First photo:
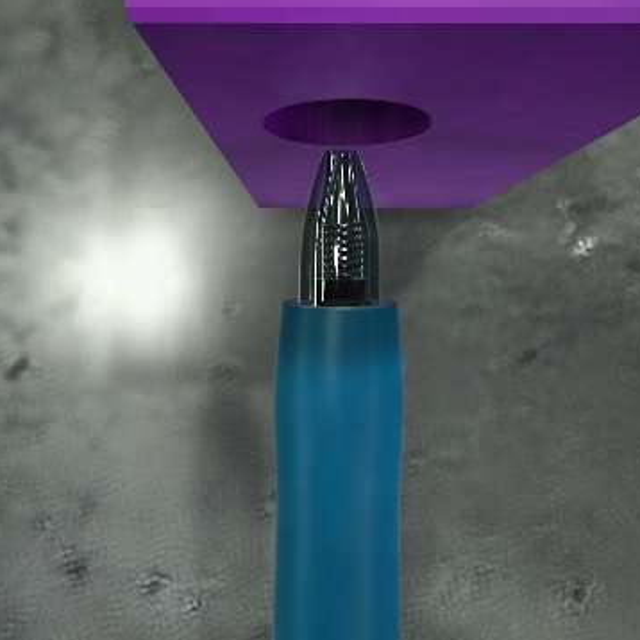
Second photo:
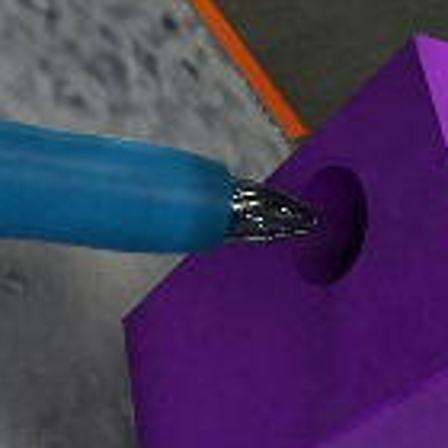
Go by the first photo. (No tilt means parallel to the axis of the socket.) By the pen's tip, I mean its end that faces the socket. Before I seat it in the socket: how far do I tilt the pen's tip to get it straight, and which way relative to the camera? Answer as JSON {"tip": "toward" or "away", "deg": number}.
{"tip": "away", "deg": 5}
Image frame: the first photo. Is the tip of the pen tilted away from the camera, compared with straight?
No
